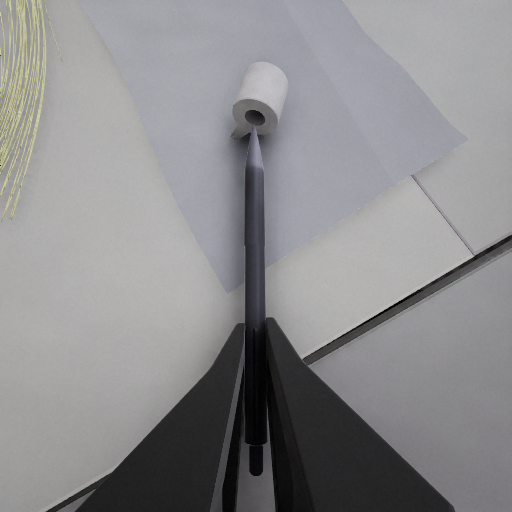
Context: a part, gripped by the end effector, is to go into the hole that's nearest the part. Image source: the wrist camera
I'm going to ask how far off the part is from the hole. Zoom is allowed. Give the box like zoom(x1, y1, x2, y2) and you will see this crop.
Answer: zoom(210, 90, 320, 200)
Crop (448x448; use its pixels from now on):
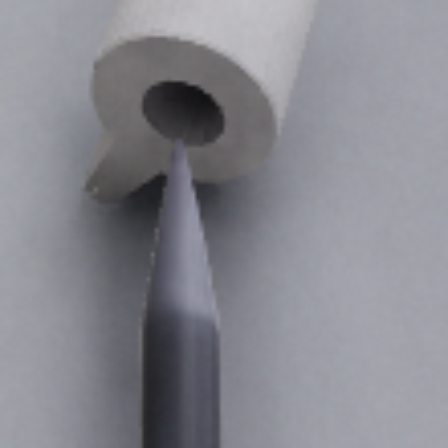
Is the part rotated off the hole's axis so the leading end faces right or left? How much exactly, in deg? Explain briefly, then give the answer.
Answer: Leading end at (178, 140)
30 mm back along its center line: (180, 371)
If it were straight, that would be at (108, 363)
The difference has a component of 70.4 px right
At about 9.21 px/mm, that's 70.4 / 9.21 = 7.6 mm
Its tail end leans asin(7.6 / 30) = 15° that way, so its leading end points left
Answer: 15 degrees left
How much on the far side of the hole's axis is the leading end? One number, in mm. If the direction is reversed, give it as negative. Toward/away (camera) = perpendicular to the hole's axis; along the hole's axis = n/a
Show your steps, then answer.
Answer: Leading end at (178, 140), hole at (183, 114)
Gap along the axis ≈ 1.9 mm
Pushed straight in, it lands at (182, 126)
Its miss has a component of 11.7 px away from the camera
Scale that way ≈ 5.97 px/mm
Offset = 11.7 / 5.97 = 2.0 mm
Answer: 2.0
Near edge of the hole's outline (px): (192, 84)
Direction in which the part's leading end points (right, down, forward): [-0.01, -0.96, 0.27]
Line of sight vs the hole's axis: 51 degrees
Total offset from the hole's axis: 2.0 mm
